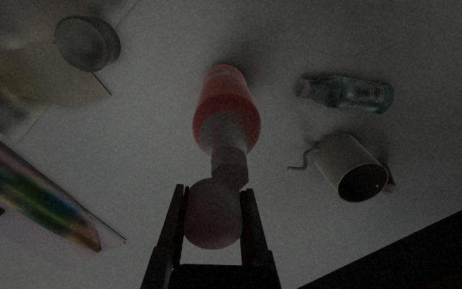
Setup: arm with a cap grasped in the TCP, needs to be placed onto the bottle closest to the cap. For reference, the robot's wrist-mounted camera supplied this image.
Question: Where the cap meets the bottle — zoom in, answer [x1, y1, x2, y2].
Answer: [150, 130, 260, 240]
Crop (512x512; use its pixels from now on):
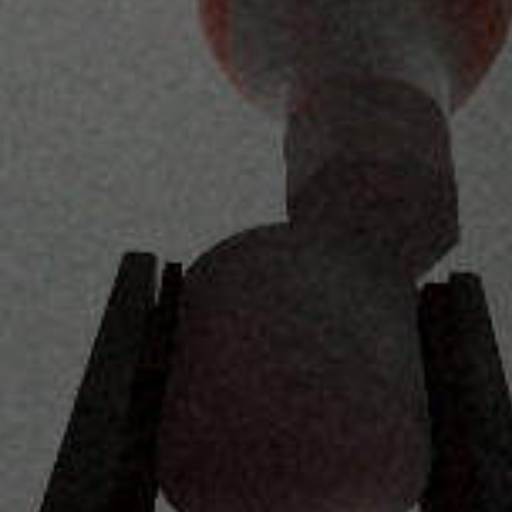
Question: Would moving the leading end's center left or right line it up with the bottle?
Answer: right
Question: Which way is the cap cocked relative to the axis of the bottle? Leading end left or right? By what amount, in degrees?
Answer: right, 0.2°
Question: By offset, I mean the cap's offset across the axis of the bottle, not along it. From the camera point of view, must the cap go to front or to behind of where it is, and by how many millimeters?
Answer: To front, 4.8 mm
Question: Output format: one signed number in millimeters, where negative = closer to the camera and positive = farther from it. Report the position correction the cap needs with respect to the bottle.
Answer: -4.8
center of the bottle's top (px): [374, 221]
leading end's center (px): [297, 323]
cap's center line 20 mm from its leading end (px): [294, 453]
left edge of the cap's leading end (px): [169, 328]
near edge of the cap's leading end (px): [291, 221]
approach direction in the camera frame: [-0.05, -0.49, 0.87]
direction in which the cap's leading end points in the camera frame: [-0.05, -0.48, 0.87]
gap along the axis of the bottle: 13.7 mm
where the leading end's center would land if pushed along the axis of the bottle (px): [299, 252]
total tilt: 0.4°
